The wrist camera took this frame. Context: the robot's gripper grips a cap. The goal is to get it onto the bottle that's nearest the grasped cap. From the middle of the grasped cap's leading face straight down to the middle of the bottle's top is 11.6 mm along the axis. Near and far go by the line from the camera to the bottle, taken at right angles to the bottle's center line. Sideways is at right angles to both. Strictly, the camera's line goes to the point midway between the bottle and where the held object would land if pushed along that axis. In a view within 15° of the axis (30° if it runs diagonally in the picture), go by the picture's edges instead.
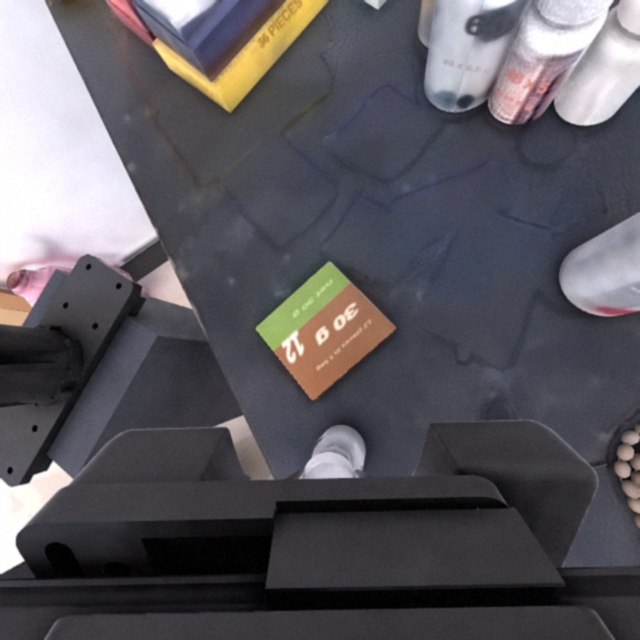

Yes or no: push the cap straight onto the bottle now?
No. Tilt the cap's rear end 14 degrees to the left and 6 degrees nearer to the camera, pivoting on its leading end. Then slide it straight on.

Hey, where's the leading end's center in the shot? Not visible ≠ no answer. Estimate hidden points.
[328, 476]

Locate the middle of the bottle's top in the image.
[332, 469]

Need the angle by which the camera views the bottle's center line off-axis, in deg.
21 degrees

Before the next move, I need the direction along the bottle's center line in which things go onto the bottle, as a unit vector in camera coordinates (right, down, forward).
[0.19, 0.15, 0.97]

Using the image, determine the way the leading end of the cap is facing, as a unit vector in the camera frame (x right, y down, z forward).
[0.02, -0.04, 1.00]

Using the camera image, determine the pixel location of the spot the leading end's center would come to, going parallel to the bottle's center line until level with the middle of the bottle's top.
[332, 468]
